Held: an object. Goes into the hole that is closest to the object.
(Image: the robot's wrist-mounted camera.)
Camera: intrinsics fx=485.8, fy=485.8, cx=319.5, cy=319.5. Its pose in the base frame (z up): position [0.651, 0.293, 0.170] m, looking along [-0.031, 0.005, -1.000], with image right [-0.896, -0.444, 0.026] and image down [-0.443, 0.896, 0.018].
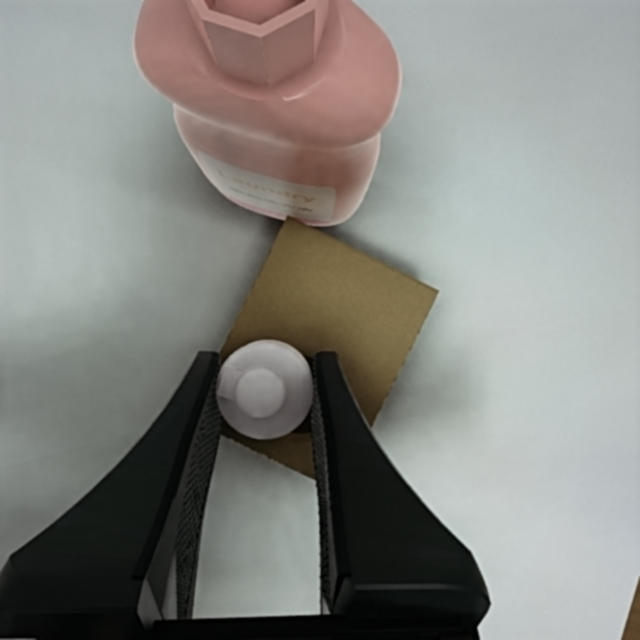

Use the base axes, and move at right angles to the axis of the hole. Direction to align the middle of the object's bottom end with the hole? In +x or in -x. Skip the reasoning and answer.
-x
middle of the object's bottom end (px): [268, 383]
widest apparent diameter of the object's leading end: 89 px
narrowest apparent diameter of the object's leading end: 87 px
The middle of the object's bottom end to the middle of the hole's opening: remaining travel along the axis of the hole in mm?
Unclear from nearly end-on: about 7 to 23 mm. A side view would help.
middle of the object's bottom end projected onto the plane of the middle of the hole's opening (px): [271, 379]
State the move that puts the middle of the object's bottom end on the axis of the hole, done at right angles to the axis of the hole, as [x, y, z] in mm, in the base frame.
[-10.7, 1.7, 0.0]
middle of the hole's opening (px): [299, 399]
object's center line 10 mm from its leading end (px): [265, 388]
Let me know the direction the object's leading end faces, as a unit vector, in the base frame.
[0.00, 0.02, -1.00]
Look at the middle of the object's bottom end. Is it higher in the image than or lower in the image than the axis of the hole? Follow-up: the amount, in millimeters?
higher, 6 mm
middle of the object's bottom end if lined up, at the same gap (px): [299, 405]
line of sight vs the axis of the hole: 10°
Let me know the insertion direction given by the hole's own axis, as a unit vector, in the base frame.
[0.00, 0.00, -1.00]
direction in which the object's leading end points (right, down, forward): [-0.03, 0.00, 1.00]
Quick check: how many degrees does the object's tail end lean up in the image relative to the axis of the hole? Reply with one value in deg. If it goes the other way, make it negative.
+1
